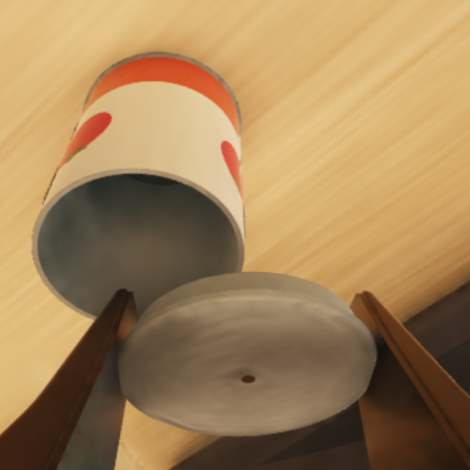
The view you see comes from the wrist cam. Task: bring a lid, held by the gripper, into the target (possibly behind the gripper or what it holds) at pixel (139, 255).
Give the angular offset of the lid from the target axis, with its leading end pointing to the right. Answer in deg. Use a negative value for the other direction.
-0.5
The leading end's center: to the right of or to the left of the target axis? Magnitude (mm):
right, 22 mm
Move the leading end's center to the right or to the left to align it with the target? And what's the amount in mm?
left, 22 mm
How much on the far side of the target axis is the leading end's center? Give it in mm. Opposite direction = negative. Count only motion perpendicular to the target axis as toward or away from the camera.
+1
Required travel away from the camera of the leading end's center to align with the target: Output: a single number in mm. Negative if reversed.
-1
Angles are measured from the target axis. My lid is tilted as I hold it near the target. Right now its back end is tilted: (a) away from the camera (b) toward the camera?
a
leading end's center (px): [246, 340]
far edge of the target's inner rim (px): [139, 325]
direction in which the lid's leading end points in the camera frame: [-0.05, -0.62, 0.79]
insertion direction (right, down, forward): [-0.06, -0.49, 0.87]
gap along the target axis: 21 mm
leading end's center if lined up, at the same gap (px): [125, 333]
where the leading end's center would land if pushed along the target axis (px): [243, 262]
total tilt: 8.9°
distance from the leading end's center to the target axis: 22 mm
